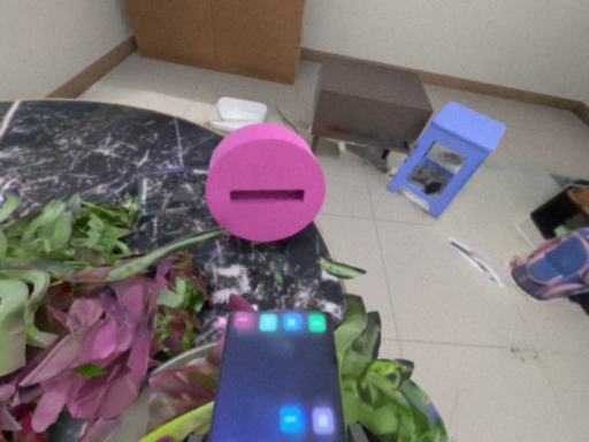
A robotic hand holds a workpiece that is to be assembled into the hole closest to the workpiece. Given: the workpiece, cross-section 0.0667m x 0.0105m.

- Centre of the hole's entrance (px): (268, 196)
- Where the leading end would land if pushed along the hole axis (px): (265, 211)
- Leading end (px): (280, 313)
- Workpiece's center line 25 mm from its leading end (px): (279, 354)
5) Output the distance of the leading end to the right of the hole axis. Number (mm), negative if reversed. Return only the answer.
-5.3
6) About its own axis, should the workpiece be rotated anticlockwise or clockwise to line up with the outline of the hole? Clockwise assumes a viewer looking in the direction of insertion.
Clockwise
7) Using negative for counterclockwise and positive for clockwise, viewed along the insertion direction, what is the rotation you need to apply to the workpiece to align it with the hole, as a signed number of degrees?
+3°
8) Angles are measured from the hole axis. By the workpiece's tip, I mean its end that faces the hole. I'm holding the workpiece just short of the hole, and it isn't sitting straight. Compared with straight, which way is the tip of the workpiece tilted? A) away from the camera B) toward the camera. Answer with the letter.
B
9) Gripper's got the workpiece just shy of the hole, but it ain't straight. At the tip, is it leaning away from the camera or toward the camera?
Toward
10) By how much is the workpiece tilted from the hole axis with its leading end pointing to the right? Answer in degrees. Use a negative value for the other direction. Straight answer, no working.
10
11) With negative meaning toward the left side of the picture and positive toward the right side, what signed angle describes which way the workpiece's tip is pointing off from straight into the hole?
+10°
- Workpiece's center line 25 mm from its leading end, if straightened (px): (286, 350)
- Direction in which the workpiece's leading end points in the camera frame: [-0.02, -0.72, 0.69]
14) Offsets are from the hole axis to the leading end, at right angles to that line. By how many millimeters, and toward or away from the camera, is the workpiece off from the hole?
16.4 mm away from the camera.
